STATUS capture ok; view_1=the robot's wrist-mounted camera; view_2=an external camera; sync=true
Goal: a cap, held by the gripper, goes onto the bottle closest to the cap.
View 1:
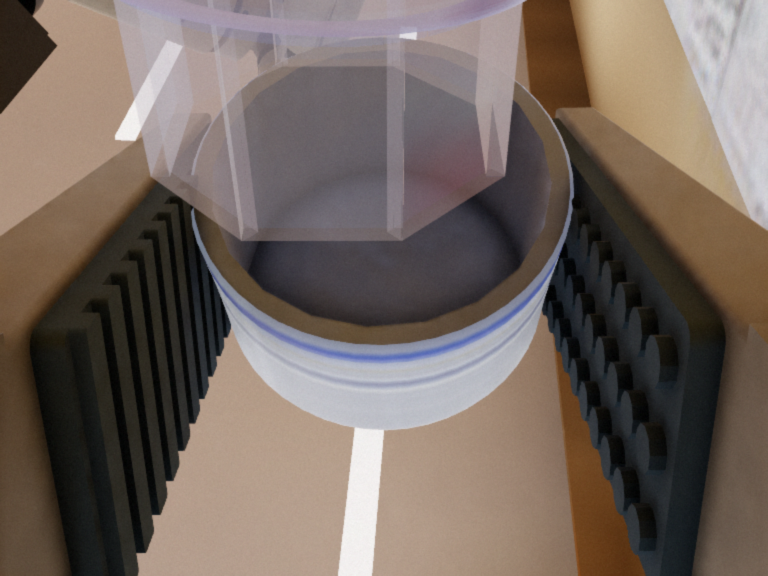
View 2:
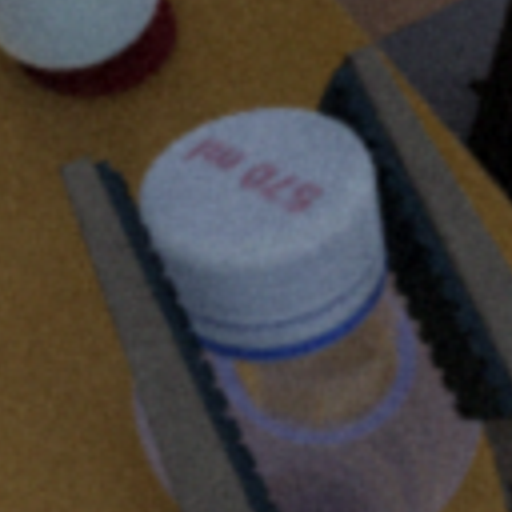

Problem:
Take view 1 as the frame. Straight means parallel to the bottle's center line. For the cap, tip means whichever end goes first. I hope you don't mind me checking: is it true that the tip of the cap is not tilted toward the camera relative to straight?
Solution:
No
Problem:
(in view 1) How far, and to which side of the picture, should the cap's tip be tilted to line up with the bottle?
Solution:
2° to the right
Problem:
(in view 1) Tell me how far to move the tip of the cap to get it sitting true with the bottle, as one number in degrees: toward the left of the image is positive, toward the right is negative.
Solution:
-2°
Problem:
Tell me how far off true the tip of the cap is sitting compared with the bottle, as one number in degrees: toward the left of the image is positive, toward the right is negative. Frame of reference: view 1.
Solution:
2°
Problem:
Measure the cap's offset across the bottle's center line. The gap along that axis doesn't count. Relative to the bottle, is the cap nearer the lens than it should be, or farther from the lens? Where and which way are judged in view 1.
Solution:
Farther
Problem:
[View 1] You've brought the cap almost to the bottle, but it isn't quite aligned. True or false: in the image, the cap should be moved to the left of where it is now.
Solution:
True
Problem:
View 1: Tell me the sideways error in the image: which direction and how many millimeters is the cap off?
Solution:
Right, 4 mm
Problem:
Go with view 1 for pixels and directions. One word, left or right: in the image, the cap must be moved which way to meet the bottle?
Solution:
left
